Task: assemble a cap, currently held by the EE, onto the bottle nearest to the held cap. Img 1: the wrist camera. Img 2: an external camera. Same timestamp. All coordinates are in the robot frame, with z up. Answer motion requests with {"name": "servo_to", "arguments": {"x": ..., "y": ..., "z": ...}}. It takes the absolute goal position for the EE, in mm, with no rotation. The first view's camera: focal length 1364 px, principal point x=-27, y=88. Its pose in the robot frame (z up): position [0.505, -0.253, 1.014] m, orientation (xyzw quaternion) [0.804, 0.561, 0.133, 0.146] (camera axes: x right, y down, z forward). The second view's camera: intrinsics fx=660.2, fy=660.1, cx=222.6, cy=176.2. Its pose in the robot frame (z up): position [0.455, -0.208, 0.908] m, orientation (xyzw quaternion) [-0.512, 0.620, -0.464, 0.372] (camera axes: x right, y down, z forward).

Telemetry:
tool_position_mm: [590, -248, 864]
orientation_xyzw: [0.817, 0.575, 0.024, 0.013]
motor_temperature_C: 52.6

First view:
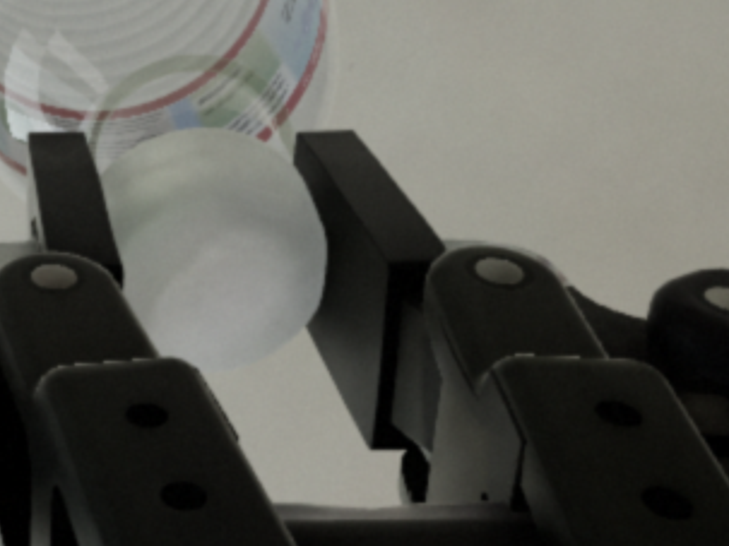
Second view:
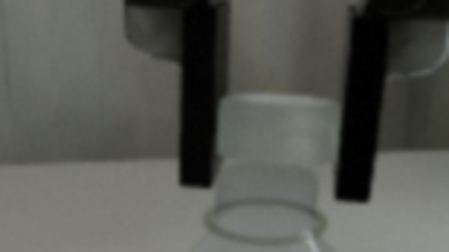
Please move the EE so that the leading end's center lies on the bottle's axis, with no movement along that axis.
{"name": "servo_to", "arguments": {"x": 588, "y": -245, "z": 864}}
